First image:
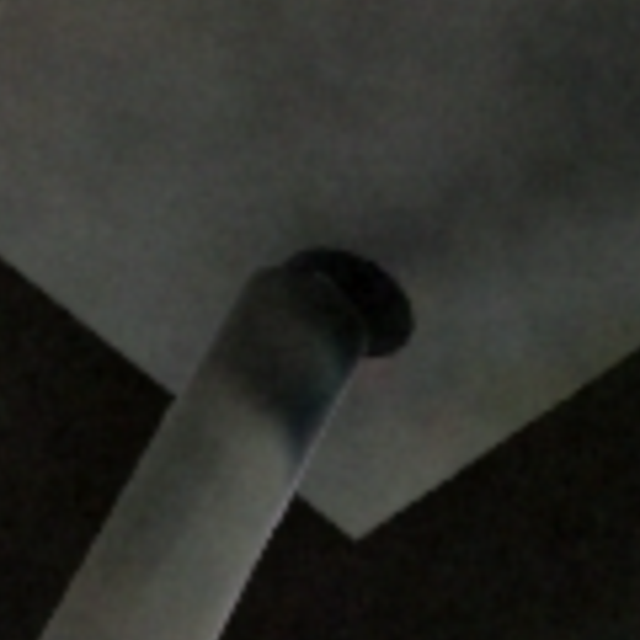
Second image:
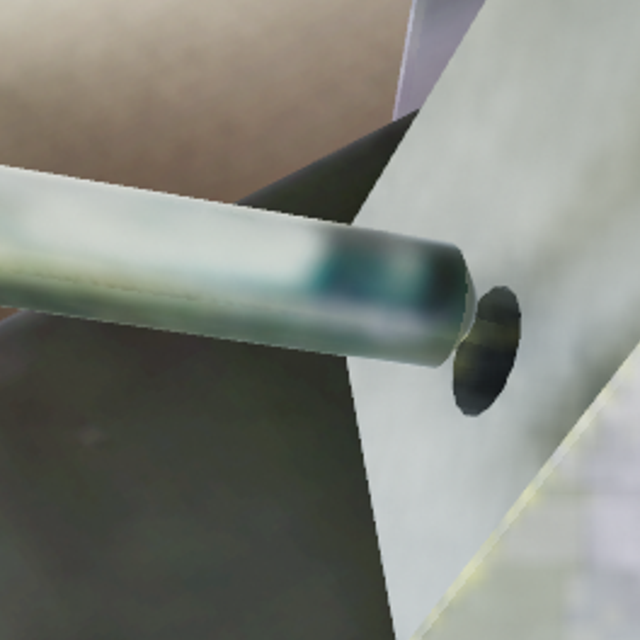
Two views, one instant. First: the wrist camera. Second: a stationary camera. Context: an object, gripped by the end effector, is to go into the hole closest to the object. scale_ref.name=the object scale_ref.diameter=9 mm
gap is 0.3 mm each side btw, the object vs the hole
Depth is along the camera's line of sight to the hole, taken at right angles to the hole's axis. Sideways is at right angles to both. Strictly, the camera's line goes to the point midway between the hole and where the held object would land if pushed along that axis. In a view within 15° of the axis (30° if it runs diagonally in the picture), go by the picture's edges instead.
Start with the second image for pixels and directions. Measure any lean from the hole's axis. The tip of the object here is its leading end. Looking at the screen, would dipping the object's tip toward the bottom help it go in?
Yes
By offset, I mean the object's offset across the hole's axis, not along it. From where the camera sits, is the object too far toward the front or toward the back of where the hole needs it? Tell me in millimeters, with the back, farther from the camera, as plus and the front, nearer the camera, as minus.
+1.1 mm
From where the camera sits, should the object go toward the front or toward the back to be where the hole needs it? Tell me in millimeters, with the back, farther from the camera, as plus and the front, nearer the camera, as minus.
-1.1 mm
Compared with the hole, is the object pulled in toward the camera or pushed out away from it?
Pushed out
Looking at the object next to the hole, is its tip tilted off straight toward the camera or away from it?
Its tip is tilted off toward the camera.
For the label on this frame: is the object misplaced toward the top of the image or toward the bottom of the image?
Top
